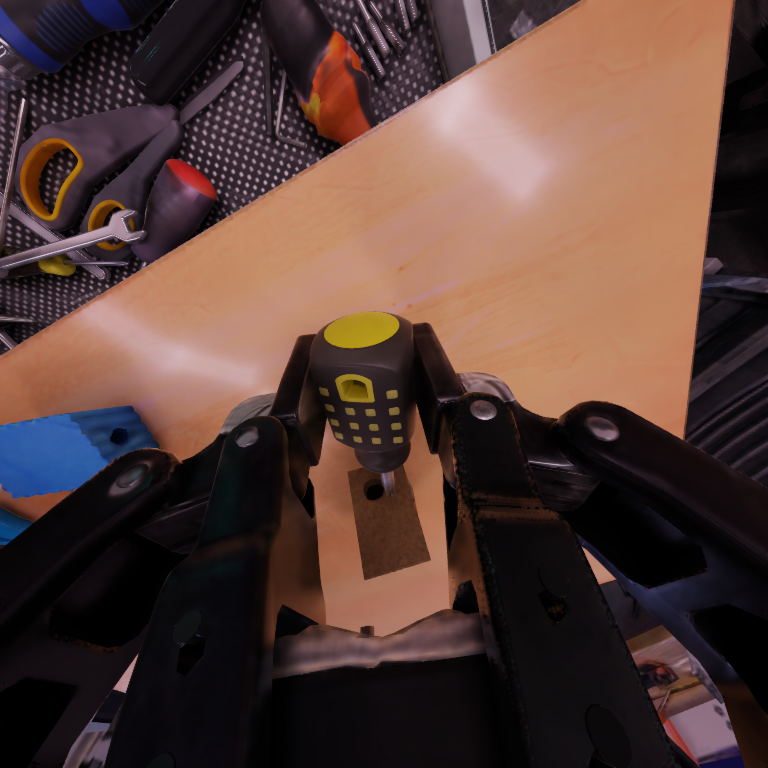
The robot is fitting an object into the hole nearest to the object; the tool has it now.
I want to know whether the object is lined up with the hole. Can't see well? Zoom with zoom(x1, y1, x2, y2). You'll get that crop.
zoom(340, 460, 440, 560)
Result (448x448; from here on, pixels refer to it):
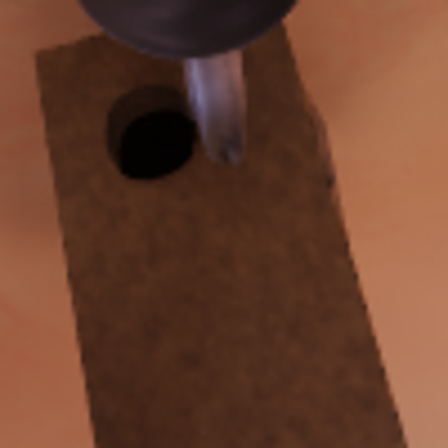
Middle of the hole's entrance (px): (151, 131)
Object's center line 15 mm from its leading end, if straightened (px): (221, 123)
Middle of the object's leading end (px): (230, 156)
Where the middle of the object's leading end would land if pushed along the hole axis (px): (235, 175)
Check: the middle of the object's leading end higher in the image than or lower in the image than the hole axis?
Lower
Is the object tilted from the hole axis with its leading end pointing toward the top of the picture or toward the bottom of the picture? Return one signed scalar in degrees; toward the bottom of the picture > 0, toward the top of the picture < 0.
+14
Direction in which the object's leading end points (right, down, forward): [0.10, 0.76, 0.64]
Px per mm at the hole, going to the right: 7.8
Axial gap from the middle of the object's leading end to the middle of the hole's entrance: 10 mm
